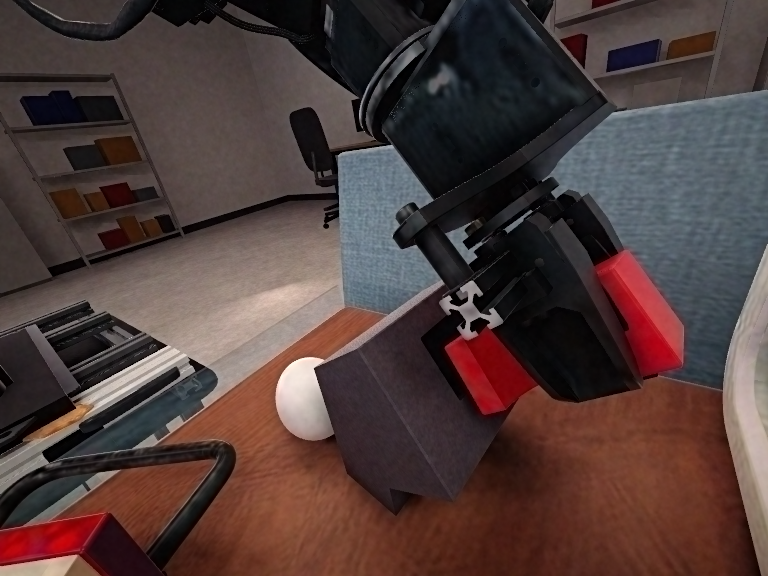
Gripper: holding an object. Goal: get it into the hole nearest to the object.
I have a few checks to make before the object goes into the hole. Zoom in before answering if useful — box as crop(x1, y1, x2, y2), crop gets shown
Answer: crop(310, 156, 730, 576)
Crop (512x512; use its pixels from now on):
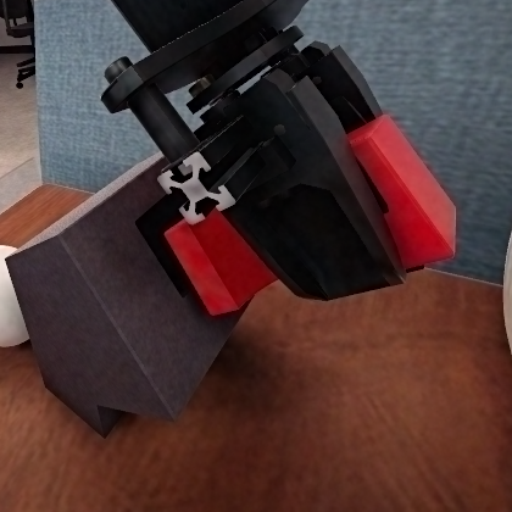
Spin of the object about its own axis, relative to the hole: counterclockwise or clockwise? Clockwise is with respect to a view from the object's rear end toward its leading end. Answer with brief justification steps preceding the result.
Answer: Across its leading end, its midline runs from x=185, y=217 to x=230, y=293
Matched to the hole, that would run from x=182, y=219 to x=233, y=290
So it's rolled about 8° clockwise
Answer: Clockwise
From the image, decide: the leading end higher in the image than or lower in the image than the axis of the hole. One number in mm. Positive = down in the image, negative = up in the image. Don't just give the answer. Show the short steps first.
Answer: Leading end at x=207, y=254, hole at x=182, y=235
Gap along the axis ≈ 5.7 mm
Pushed straight in, it lands at x=194, y=257
Its miss has a component of 24.5 px down in the image
Scale that way ≈ 3.09 px/mm
Offset = 24.5 / 3.09 = 7.9 mm
Answer: +7.9
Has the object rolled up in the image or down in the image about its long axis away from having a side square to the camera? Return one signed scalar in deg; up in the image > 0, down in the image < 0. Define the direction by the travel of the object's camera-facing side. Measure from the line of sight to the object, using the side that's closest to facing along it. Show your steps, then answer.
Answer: Across its leading end, its midline runs from x=185, y=217 to x=230, y=293
Square to the camera, that would run from x=189, y=215 to x=226, y=297
So it's rolled about 12° down in the image
Answer: -12
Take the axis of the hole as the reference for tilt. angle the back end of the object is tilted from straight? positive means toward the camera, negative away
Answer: -5°
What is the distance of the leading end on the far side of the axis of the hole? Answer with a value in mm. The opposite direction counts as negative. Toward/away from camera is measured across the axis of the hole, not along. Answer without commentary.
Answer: +2.4
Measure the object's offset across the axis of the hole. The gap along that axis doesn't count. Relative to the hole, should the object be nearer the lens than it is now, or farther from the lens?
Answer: Nearer
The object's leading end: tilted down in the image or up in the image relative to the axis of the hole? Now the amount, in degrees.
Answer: Down, 6 degrees
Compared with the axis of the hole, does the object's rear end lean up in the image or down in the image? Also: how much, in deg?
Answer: Up, 6 degrees
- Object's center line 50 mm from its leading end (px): x=370, y=192
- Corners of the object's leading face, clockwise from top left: x=161, y=233, x=205, y=203, x=248, y=273, x=210, y=317
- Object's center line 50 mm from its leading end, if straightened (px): x=375, y=217
